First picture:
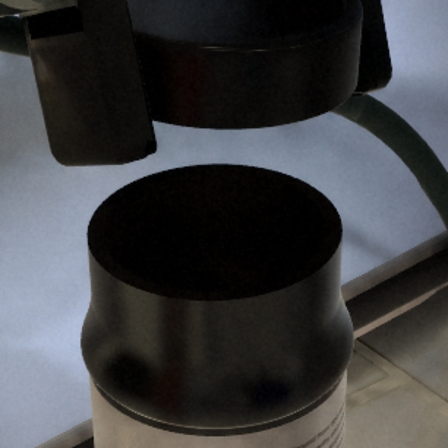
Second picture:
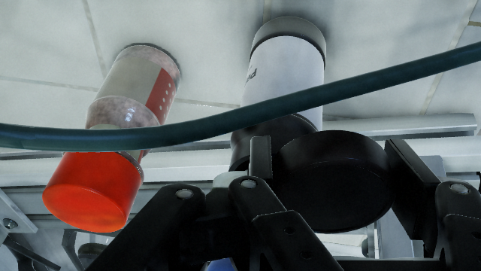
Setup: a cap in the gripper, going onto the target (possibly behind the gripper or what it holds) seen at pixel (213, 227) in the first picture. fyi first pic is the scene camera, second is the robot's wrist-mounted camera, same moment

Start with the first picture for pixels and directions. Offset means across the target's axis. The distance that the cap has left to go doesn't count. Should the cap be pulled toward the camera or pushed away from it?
pulled
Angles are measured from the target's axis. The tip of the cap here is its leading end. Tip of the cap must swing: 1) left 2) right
2
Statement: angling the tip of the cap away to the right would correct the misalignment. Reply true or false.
true
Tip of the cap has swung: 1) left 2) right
1
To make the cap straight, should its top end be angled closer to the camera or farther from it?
It should be angled closer to the camera.
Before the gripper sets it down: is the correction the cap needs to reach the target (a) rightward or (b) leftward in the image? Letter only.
b
